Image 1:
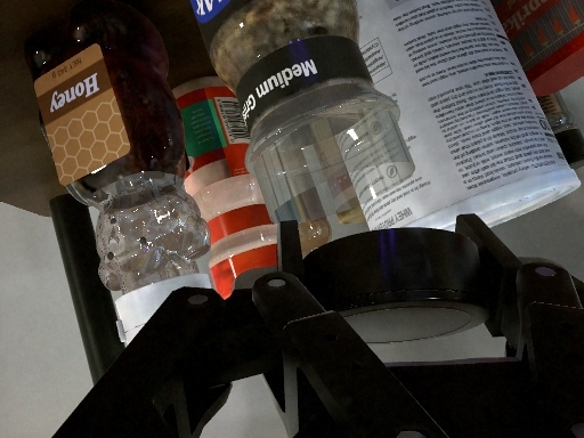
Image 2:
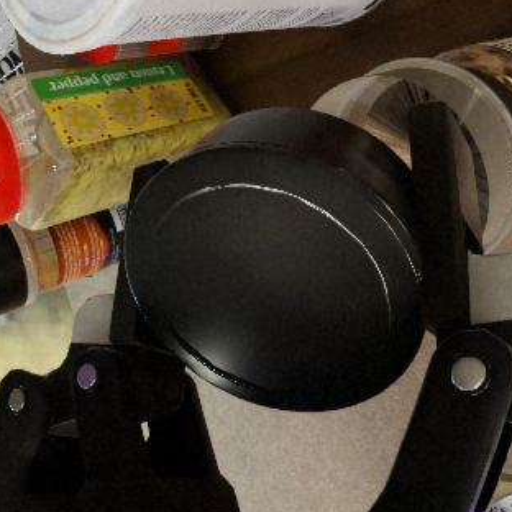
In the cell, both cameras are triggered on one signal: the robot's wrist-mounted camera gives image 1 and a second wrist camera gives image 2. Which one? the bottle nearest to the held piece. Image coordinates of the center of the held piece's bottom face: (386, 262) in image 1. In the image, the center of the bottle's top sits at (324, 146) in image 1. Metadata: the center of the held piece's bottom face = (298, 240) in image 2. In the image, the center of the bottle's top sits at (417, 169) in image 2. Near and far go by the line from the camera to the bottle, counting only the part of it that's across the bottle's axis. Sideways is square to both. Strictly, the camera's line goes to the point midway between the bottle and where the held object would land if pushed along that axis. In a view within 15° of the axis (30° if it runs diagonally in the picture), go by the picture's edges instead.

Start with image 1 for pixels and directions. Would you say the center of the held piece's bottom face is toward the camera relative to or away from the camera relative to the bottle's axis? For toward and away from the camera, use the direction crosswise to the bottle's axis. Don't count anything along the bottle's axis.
Toward

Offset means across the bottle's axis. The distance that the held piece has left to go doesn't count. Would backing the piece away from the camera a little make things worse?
No

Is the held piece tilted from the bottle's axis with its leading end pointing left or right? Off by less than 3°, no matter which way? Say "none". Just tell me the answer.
Right

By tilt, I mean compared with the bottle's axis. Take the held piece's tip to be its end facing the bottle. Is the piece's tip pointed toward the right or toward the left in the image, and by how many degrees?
Toward the right, 12.7°

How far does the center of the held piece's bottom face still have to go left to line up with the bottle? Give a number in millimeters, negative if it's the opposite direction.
5

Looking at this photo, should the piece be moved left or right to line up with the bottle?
It should be moved left.

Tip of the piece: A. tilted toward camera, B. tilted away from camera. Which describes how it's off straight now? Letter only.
B

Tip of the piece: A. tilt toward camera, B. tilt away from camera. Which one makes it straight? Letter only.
A

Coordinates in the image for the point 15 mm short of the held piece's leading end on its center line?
(393, 312)

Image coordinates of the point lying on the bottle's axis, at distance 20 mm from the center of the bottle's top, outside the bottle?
(345, 204)

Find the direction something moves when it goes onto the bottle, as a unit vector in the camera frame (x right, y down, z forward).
[-0.32, -0.92, 0.21]

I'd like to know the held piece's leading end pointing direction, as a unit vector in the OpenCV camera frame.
[-0.04, -0.90, 0.43]

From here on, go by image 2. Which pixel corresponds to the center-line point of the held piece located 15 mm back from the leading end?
(271, 285)

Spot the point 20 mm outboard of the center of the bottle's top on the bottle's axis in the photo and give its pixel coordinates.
(375, 192)

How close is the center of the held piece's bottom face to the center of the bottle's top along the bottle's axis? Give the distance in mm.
42 mm

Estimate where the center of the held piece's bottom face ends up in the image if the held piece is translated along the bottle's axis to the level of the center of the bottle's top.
(401, 183)

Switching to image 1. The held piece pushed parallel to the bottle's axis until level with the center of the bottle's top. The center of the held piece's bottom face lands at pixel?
(339, 138)
